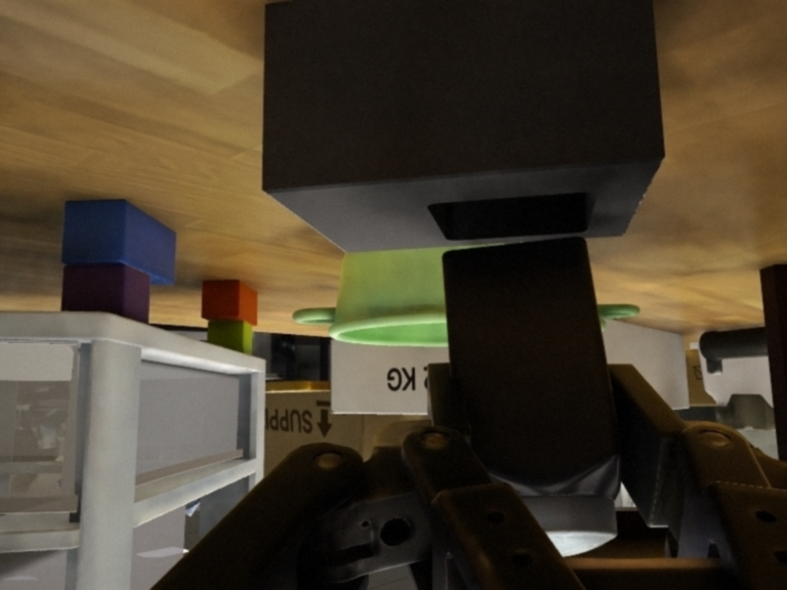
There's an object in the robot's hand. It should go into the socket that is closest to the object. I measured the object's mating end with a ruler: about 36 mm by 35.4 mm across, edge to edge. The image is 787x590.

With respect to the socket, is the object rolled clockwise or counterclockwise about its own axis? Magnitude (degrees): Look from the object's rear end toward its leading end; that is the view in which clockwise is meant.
0°

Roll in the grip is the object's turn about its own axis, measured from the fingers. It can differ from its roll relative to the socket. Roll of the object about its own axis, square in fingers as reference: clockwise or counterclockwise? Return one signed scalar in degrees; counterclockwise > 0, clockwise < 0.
11

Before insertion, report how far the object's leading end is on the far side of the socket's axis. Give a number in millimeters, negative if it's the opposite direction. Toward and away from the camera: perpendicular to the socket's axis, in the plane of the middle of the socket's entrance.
8.8

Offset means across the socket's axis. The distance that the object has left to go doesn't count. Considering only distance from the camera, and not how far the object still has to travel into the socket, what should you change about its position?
Move it closer to the camera

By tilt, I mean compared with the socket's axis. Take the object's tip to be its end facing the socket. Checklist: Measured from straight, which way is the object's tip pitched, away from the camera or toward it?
The tip is pitched 15° away from the camera.

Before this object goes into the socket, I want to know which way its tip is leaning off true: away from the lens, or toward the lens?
Away from the lens

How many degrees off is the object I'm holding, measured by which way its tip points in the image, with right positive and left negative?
-3°

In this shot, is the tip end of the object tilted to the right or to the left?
It's tilted to the left.
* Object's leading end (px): (515, 272)
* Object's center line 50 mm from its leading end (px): (533, 462)
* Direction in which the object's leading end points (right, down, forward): [-0.01, -0.91, 0.40]
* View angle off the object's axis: 65°
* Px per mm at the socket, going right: 3.9
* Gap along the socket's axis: 12.4 mm
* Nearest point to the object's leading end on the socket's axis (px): (514, 266)
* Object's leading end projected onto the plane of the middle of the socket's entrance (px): (513, 227)
